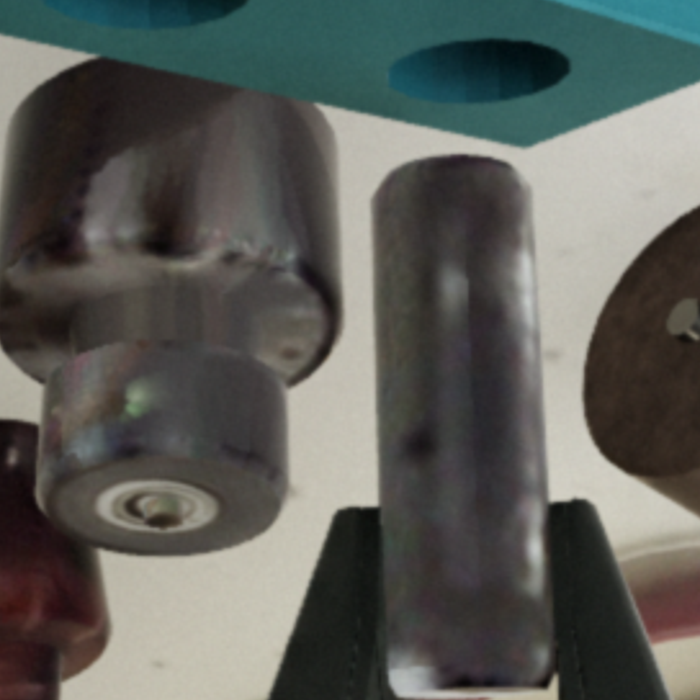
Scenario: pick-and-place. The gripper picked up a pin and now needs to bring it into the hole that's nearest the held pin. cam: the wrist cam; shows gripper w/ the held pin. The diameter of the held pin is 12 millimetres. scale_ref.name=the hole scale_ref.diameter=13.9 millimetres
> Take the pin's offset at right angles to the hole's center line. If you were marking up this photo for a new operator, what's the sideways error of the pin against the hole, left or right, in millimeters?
Left, 2.5 mm
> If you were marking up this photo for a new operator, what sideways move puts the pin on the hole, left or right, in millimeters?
Right, 2.5 mm
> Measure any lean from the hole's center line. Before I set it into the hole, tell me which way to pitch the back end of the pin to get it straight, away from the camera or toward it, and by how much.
Away from the camera by 5°
